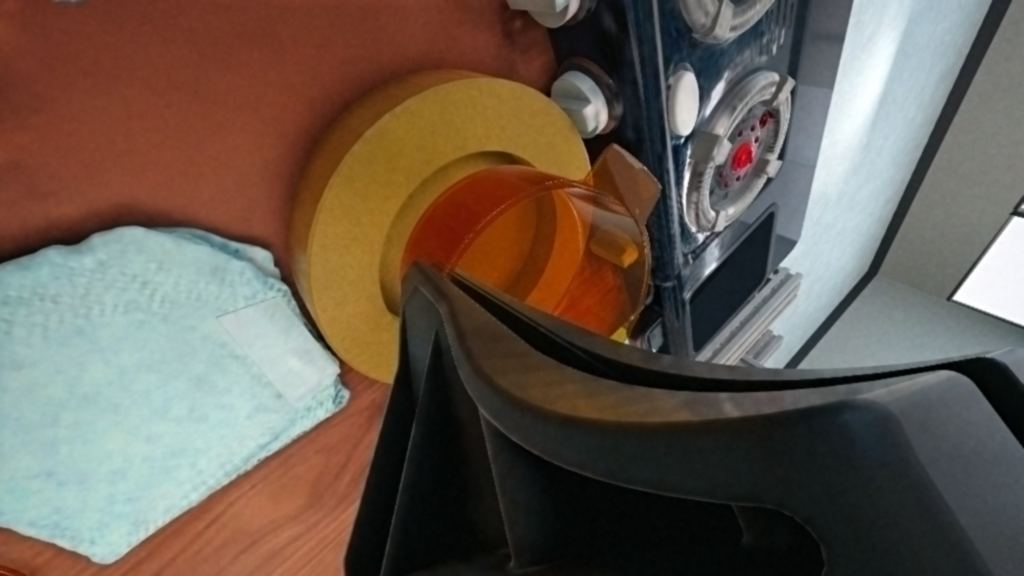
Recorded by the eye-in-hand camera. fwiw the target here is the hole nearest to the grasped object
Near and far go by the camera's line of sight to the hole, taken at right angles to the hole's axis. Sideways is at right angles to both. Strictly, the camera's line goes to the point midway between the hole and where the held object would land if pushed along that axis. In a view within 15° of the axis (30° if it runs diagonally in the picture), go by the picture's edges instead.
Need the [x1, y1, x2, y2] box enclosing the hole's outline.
[379, 150, 556, 342]
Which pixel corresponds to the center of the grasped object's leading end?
(500, 270)
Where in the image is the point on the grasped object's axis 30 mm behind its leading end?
(541, 302)
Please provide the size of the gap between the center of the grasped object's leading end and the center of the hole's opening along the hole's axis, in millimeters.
15.2 mm
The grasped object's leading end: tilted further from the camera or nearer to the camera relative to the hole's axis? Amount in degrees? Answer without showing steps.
Further, 9°
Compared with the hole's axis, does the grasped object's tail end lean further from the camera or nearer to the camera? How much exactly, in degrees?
Nearer, 9°
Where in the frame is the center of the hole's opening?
(479, 255)
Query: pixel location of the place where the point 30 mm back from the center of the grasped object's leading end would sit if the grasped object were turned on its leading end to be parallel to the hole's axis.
(549, 307)
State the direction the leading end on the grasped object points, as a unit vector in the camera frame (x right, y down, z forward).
[-0.50, -0.41, 0.77]
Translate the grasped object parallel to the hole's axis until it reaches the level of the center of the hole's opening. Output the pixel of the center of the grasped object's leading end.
(480, 254)
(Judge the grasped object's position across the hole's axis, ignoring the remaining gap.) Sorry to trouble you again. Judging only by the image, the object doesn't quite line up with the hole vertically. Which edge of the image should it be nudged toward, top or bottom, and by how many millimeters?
Bottom, 0.7 mm
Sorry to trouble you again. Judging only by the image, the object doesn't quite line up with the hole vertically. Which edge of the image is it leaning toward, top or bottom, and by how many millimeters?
Top, 0.7 mm
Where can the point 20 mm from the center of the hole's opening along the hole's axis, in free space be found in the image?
(506, 276)
